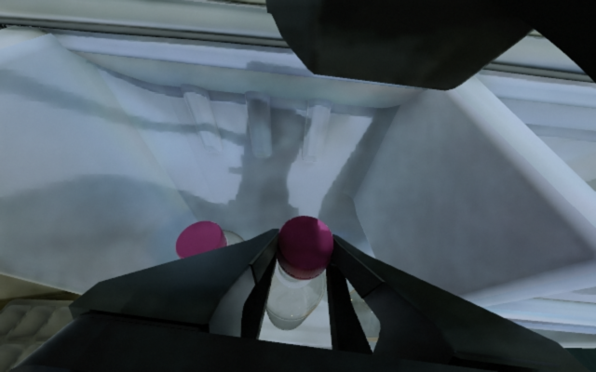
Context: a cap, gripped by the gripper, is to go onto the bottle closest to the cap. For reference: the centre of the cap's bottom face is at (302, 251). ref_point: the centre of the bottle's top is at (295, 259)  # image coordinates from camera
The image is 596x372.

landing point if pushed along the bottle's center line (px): (298, 267)
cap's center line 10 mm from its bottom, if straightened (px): (304, 243)
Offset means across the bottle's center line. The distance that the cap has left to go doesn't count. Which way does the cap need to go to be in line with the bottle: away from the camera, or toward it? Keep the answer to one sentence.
It needs to go away from the camera.
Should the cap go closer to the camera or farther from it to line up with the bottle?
Farther
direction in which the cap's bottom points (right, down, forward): [-0.09, 0.67, 0.74]
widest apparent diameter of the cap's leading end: 54 px
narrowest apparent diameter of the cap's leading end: 51 px
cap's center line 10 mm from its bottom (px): (304, 244)
